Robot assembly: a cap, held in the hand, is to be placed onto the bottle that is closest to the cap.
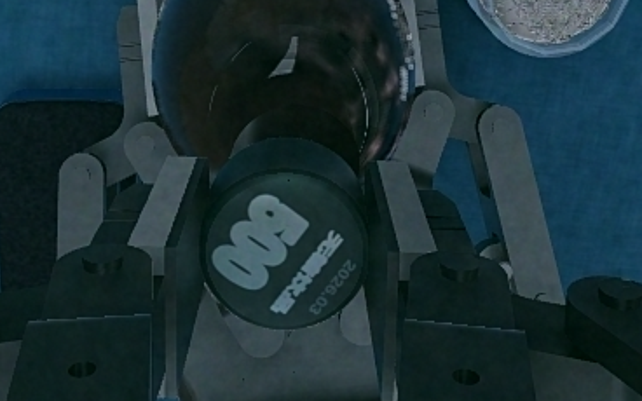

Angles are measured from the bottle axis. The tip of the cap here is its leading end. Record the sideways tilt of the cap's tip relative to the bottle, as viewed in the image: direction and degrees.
Right, 3°
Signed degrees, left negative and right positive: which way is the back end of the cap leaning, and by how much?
-3°
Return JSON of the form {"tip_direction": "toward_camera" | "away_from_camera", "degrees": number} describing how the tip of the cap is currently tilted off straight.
{"tip_direction": "away_from_camera", "degrees": 4}
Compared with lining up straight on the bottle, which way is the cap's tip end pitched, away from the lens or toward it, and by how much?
Away from the lens, 4°
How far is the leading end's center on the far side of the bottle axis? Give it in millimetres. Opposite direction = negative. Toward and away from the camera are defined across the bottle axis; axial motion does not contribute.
+5
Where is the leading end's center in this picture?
x=286, y=211
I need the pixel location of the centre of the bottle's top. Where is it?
x=295, y=166
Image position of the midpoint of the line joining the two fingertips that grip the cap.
x=285, y=228
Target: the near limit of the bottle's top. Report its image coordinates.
x=289, y=104
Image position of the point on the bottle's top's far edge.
x=300, y=225
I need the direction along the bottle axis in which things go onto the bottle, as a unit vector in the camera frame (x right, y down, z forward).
[-0.07, -0.25, 0.97]
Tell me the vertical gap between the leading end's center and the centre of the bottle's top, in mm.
8
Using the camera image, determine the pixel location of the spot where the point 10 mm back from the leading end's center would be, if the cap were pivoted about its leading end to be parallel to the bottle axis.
x=288, y=241
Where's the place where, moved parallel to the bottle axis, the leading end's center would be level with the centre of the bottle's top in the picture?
x=284, y=190
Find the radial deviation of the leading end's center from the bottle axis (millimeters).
5
